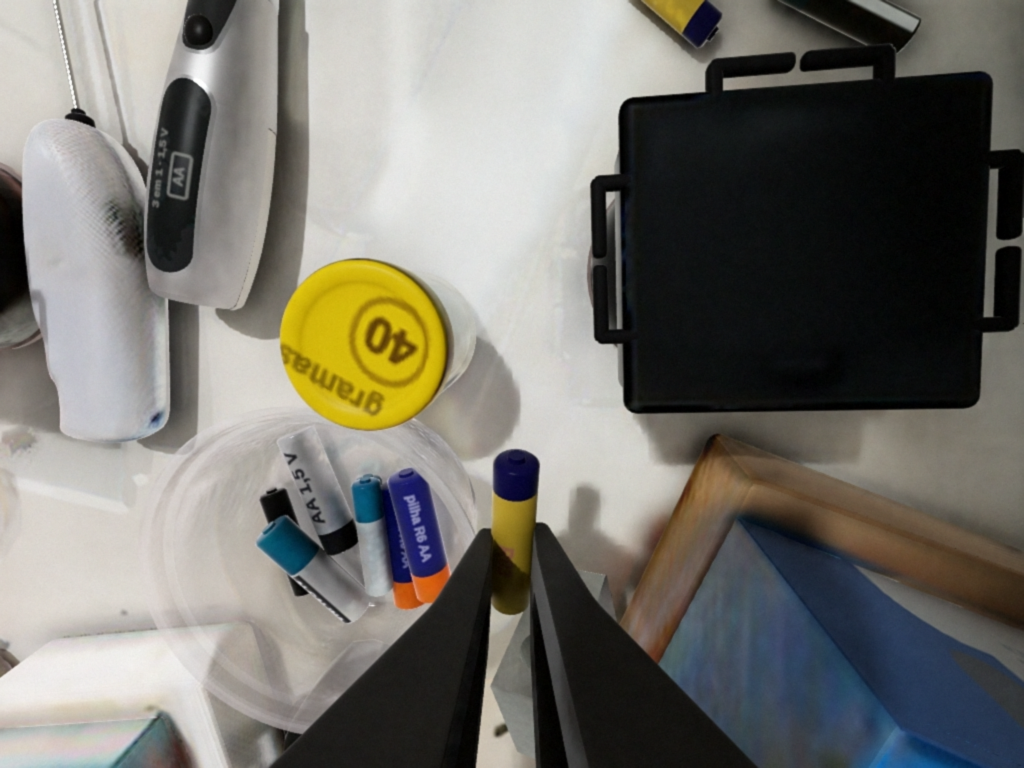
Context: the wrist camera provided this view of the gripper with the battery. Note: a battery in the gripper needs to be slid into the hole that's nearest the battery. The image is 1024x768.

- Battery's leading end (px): (510, 599)
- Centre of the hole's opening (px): (539, 649)
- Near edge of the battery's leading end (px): (515, 616)
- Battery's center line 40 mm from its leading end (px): (516, 463)
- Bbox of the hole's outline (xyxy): [519, 631, 559, 669]
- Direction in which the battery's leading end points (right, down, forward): [-0.03, 0.90, 0.43]
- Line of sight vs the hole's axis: 36°
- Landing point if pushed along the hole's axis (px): (528, 651)
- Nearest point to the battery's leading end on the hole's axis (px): (522, 597)

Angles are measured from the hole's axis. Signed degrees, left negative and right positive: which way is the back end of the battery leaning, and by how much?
+15°

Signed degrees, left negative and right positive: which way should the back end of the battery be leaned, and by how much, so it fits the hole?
-15°
